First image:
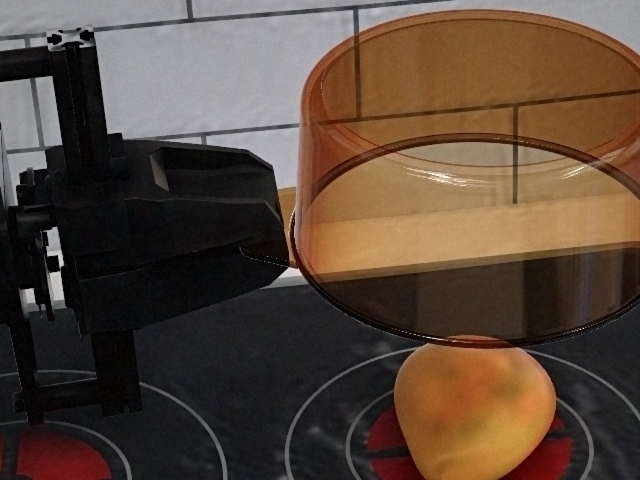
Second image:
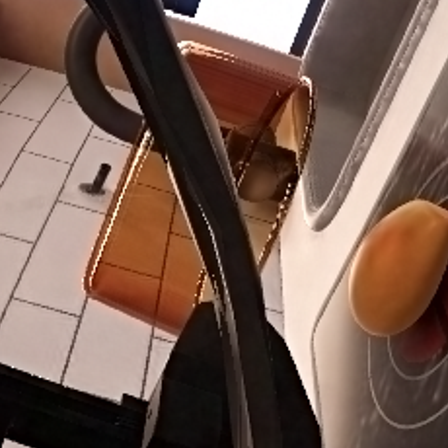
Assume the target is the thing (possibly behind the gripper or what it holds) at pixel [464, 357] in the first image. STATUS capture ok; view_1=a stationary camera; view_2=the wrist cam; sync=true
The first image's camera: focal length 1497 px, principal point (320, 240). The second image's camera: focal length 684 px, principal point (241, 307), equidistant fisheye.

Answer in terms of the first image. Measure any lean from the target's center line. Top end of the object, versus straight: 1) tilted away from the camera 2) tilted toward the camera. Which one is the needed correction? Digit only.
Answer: 1
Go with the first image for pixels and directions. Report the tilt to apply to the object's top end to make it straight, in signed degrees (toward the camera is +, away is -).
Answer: -5°
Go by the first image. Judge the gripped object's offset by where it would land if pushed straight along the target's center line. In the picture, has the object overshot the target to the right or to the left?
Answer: It has overshot to the right.
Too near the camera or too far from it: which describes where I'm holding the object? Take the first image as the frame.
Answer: Too near the camera.
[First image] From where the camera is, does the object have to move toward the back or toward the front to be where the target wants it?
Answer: back
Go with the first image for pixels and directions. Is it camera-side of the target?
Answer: Yes.
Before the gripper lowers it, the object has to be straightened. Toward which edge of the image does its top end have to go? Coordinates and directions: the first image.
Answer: Left
